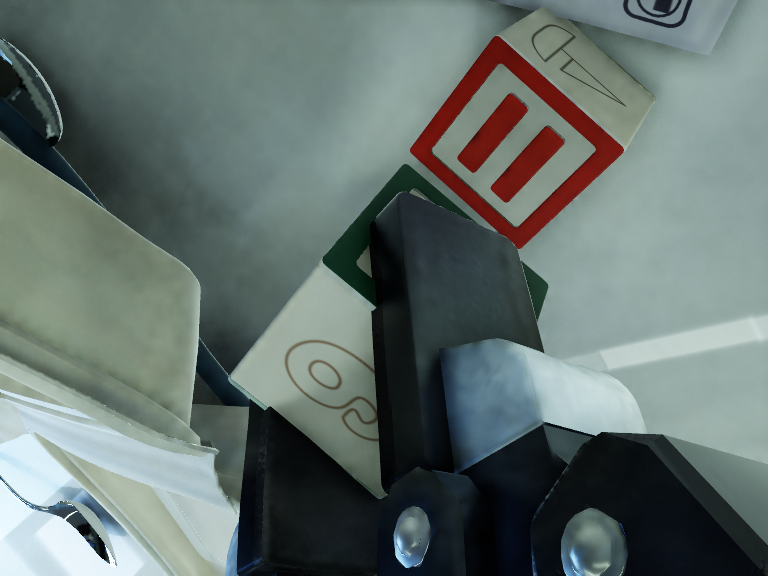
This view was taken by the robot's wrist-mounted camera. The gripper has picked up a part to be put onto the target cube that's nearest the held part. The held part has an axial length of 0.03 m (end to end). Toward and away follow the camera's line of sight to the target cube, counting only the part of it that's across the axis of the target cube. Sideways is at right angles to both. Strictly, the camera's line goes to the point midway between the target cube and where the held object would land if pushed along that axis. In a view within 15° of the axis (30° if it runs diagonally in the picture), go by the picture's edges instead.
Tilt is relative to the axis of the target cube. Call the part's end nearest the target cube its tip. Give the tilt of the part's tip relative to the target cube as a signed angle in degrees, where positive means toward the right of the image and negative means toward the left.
-6°

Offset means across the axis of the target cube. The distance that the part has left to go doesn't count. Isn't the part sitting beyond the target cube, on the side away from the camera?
Yes

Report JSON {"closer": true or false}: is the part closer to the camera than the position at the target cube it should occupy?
{"closer": false}

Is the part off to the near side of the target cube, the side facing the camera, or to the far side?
far
